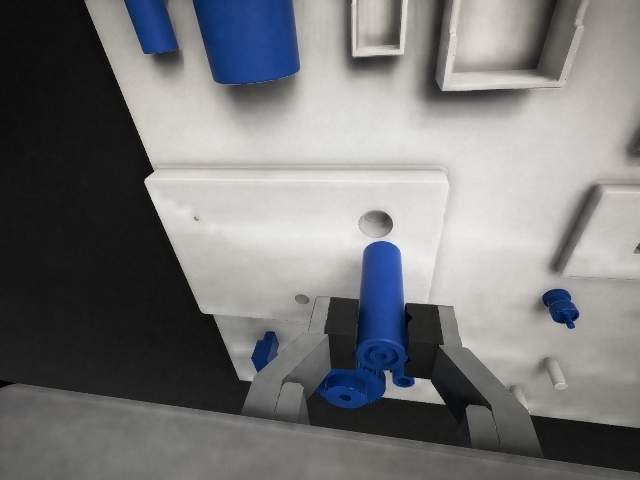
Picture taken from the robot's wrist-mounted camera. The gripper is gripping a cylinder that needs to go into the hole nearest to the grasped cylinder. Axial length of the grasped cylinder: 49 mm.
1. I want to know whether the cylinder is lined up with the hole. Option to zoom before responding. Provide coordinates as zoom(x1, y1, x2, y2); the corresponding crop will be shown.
zoom(290, 180, 540, 430)
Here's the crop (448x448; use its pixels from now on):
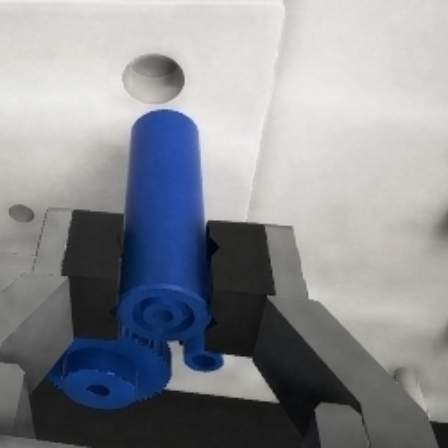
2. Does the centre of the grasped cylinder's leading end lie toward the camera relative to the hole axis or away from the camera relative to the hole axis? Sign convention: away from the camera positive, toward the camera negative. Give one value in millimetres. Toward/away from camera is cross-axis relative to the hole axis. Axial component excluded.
-2.6
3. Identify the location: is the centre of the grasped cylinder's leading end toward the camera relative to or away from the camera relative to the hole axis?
Toward
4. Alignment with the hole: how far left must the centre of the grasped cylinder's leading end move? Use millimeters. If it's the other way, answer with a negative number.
3.4
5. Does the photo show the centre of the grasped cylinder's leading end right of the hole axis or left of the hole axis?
Right
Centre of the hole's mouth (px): [153, 80]
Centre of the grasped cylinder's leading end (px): [164, 135]
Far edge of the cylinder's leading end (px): [163, 161]
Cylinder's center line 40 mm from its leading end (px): [163, 272]
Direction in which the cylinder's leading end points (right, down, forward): [0.16, -0.59, 0.79]
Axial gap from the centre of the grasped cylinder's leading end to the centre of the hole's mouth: 26.4 mm
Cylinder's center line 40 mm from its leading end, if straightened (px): [161, 275]
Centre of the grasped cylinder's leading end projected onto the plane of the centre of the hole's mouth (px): [165, 73]
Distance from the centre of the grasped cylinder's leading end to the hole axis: 4.2 mm
